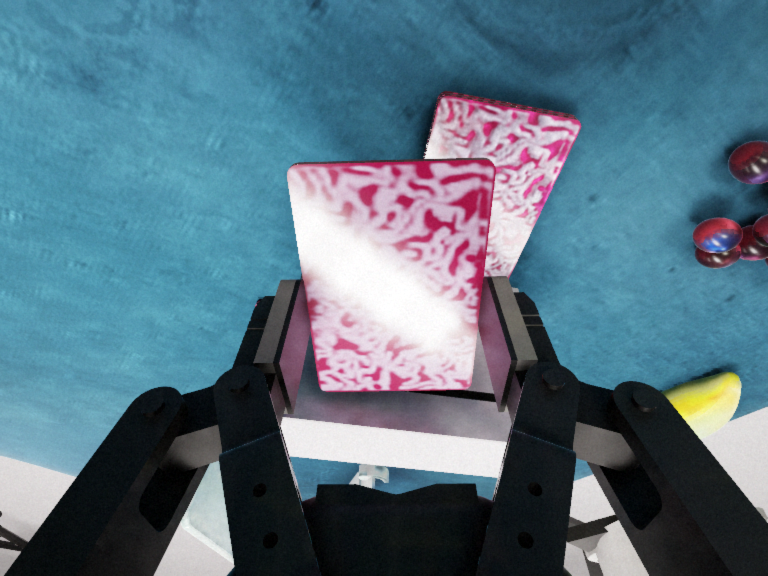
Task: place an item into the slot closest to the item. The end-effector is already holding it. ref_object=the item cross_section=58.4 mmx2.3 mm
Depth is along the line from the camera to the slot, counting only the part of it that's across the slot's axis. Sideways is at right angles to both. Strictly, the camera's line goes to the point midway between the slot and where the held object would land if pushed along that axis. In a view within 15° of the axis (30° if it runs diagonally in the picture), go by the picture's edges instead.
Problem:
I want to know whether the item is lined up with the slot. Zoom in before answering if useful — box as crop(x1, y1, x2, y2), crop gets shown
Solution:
crop(220, 110, 610, 500)
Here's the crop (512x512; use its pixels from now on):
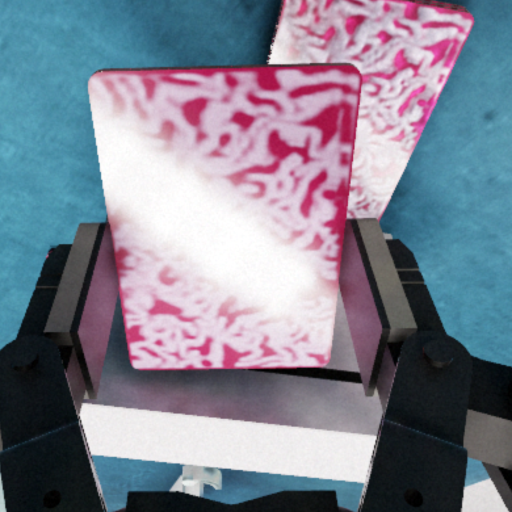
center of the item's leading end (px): (229, 365)
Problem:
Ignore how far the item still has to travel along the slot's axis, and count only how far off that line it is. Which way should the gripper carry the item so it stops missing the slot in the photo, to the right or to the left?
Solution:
It should carry it to the right.
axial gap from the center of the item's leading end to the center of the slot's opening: 8.4 mm
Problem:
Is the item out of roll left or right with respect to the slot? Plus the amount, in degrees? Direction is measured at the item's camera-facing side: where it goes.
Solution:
right, 1°
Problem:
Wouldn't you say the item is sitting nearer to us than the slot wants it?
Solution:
Yes
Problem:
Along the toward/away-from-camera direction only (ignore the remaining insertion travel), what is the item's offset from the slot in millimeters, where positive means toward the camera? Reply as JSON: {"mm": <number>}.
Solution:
{"mm": 14.8}
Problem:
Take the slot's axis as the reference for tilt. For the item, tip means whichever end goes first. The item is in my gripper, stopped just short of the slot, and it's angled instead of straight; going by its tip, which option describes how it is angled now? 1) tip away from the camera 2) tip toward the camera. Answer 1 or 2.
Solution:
2
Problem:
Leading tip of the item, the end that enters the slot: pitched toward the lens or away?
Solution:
Toward the lens
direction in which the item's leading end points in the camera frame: [0.03, 0.84, 0.54]
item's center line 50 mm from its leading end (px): (227, 222)
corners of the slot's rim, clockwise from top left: (204, 354), (384, 376), (386, 386), (204, 364)
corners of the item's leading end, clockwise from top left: (134, 364), (325, 361), (326, 367), (133, 370)
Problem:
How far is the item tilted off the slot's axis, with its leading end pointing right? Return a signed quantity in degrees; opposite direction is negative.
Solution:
14
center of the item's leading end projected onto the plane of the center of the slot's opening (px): (224, 381)
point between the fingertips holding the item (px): (227, 253)
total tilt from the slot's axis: 14°
